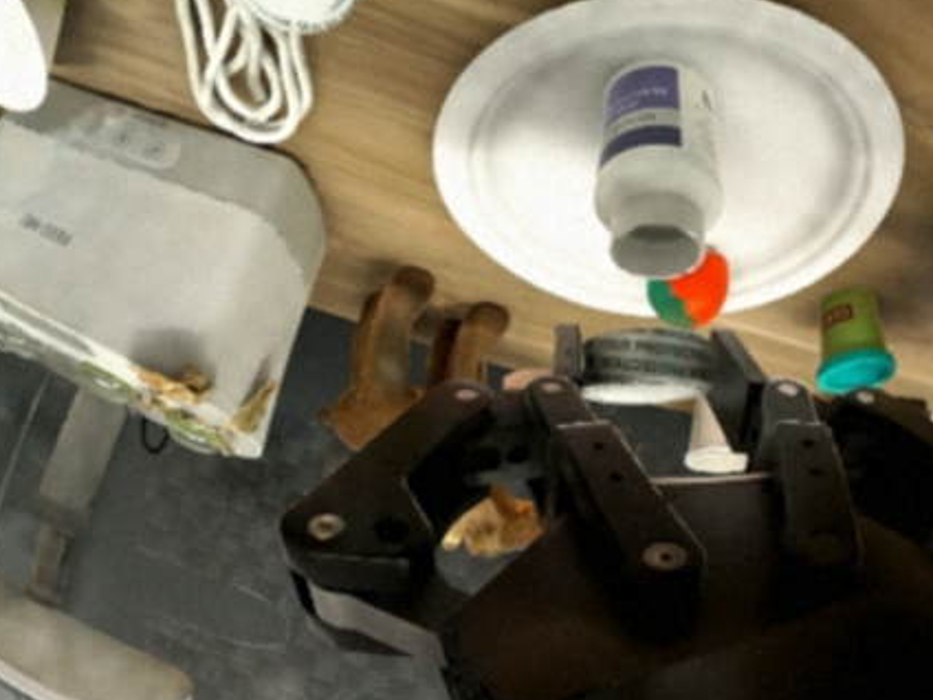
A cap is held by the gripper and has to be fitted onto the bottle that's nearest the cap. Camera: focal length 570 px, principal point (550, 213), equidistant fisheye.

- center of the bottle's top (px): (657, 253)
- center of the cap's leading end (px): (644, 344)
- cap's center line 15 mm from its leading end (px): (645, 393)
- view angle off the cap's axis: 76°
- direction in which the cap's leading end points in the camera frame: [0.03, -0.89, 0.46]
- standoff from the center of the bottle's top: 33.8 mm
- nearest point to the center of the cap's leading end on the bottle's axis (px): (653, 345)
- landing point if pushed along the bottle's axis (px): (648, 252)
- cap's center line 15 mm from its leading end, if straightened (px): (641, 390)
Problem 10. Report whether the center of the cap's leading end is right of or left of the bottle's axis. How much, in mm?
left, 2.8 mm
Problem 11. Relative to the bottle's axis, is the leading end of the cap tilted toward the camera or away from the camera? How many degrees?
toward, 12°
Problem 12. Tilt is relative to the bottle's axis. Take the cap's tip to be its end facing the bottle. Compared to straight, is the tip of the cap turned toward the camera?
Yes
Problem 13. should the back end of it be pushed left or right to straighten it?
left
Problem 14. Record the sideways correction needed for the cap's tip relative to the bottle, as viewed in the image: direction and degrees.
Right, 4°
